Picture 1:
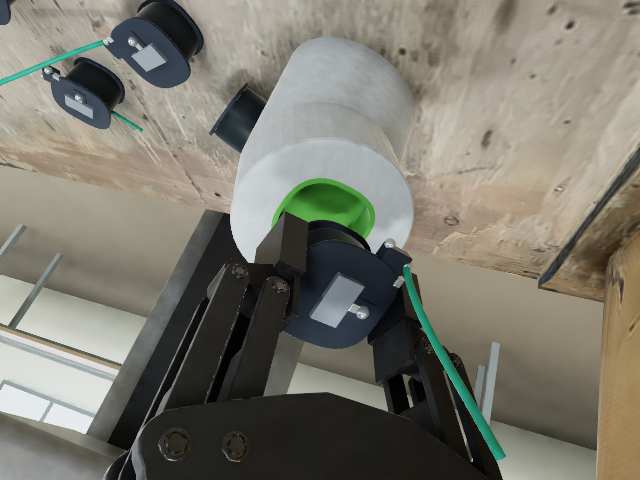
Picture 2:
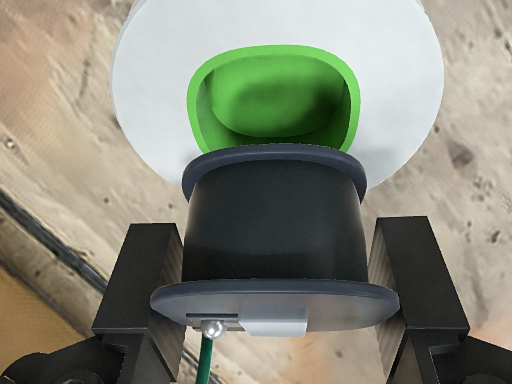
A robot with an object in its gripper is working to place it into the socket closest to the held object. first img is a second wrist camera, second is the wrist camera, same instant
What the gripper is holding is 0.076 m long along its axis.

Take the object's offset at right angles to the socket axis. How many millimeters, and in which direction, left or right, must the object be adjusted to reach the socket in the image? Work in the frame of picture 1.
2 mm, right

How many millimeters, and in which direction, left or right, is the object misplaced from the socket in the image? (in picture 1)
2 mm, left

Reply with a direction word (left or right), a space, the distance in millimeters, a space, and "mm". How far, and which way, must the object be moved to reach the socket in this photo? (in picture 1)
right 2 mm

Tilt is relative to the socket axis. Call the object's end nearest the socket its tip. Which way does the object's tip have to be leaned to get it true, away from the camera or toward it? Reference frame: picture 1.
Toward

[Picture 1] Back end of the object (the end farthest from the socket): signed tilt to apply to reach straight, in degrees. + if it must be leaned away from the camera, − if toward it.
10°

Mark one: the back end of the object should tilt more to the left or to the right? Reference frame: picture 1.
left

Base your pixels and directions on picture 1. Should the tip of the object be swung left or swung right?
It should be swung right.

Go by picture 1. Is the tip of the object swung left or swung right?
It's swung left.

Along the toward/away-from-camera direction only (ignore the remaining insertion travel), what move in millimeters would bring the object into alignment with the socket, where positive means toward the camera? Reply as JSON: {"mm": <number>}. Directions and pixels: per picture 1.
{"mm": 2}
